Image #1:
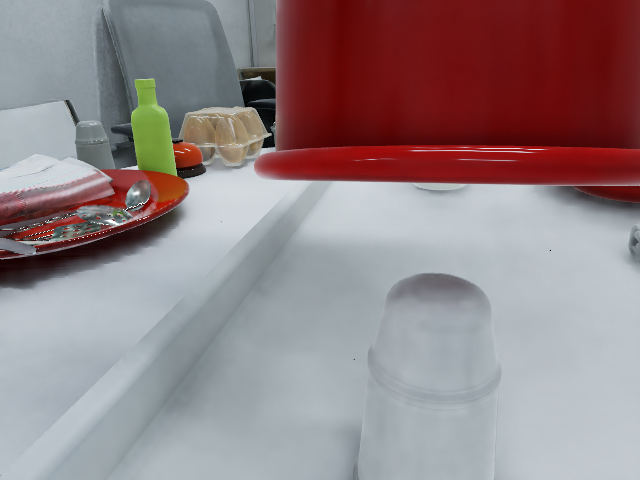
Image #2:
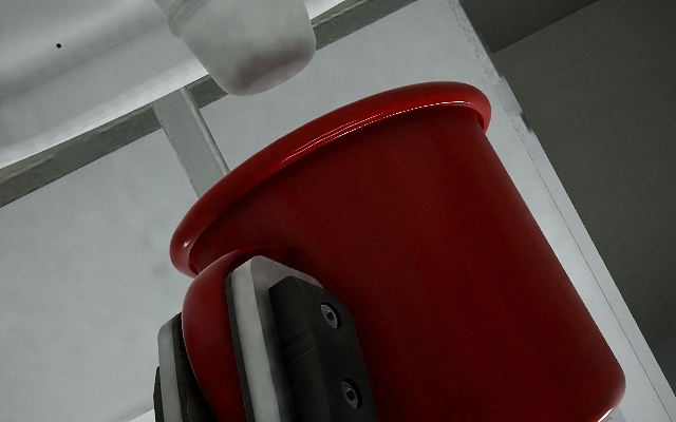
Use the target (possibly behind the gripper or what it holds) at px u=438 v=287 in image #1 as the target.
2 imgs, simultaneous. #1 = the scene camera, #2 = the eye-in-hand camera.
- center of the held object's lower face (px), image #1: [446, 180]
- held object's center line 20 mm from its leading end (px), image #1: [449, 94]
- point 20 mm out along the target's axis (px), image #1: [442, 217]
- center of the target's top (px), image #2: [275, 77]
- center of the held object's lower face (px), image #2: [329, 182]
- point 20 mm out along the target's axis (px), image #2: [310, 144]
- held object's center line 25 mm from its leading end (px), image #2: [372, 264]
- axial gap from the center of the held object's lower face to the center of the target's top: 30.7 mm
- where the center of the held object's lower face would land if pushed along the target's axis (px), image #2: [276, 81]
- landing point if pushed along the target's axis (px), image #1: [438, 293]
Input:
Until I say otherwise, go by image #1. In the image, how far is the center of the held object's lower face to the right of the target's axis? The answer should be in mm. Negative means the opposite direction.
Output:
0.2
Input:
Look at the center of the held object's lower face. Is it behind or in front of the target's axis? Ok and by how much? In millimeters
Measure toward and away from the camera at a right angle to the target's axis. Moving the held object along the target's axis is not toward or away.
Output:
3.5 mm in front
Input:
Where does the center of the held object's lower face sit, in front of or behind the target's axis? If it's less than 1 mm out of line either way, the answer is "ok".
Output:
in front
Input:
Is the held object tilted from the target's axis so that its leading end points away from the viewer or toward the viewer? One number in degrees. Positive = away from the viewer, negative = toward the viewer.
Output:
-13
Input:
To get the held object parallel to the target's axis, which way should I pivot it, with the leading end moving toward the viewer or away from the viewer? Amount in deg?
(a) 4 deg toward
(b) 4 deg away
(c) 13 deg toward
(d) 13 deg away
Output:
d
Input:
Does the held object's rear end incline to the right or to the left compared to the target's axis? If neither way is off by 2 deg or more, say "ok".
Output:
ok
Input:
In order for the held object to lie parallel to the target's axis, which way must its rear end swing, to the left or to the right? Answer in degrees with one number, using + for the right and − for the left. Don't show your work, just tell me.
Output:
1
